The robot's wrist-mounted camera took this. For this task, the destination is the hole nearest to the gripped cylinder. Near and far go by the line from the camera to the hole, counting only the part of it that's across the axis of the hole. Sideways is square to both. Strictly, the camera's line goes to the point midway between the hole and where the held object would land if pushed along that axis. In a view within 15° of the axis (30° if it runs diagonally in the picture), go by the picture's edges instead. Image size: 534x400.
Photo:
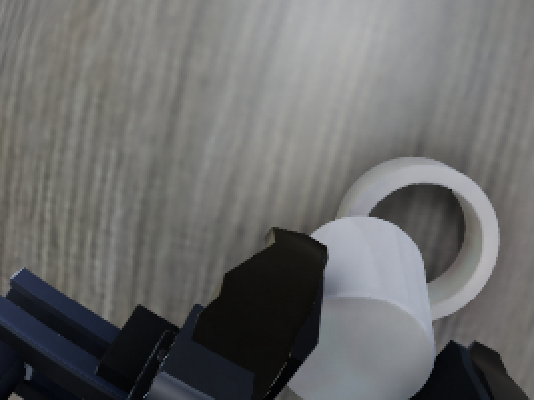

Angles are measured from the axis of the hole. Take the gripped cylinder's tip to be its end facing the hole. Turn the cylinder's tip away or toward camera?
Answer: away
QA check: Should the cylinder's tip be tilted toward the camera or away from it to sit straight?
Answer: The tip should be tilted 6° away from the camera.
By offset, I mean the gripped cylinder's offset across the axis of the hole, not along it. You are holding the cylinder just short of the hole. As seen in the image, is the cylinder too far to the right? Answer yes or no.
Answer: No
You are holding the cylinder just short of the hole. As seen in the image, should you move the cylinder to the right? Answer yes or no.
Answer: Yes
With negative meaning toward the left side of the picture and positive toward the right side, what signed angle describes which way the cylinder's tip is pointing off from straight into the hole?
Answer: +13°
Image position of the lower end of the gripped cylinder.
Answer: (359, 273)
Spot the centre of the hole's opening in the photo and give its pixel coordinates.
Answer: (422, 248)
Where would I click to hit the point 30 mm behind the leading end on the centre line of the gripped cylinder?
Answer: (353, 360)
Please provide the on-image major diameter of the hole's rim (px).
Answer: 131 px
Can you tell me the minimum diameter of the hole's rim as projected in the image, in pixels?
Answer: 120 px
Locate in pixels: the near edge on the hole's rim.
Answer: (390, 192)
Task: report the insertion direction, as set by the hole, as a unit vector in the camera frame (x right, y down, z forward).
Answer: [-0.06, -0.14, 0.99]
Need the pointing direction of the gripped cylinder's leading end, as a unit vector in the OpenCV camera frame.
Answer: [0.10, -0.34, 0.94]
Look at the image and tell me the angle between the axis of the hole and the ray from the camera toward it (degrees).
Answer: 22°
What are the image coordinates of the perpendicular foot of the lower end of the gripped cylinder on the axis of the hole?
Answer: (431, 259)
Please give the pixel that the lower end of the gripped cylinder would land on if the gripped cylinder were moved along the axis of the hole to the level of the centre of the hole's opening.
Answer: (355, 261)
